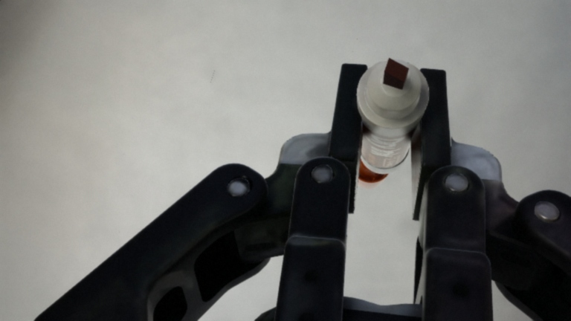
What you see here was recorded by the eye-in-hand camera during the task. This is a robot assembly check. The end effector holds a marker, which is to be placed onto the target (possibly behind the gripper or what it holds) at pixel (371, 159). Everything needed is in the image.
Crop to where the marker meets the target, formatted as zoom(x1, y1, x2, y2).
zoom(340, 100, 440, 200)
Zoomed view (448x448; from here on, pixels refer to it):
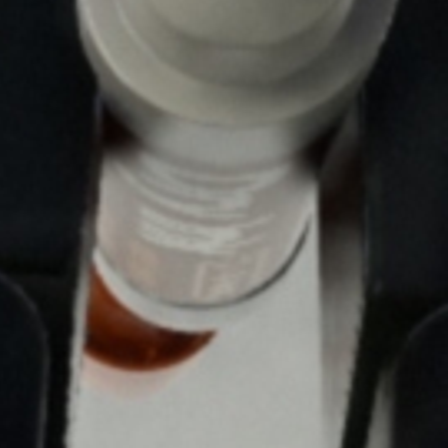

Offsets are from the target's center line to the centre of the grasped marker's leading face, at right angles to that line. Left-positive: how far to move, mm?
3.4 mm

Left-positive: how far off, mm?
-3.4 mm

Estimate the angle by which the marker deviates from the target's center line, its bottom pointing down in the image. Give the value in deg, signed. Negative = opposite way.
-5.2

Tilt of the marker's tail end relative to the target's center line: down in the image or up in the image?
down

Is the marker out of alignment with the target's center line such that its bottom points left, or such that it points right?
right

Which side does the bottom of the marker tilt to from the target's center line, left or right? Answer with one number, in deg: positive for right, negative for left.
2.2

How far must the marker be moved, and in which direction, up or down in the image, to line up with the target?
2.2 mm up

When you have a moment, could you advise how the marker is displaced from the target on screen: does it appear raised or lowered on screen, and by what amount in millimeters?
Lowered, 2.2 mm
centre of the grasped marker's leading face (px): (194, 227)
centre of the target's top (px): (141, 265)
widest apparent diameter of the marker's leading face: 212 px
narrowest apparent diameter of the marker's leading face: 208 px
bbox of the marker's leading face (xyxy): [88, 123, 300, 332]
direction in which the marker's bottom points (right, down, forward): [0.13, 0.13, 0.98]

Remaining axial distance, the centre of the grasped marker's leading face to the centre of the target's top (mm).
Hard to tell when looking along the axis: probably 14 to 42 mm. A side view would settle it.
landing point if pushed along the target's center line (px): (178, 287)
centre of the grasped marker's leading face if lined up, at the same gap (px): (153, 202)
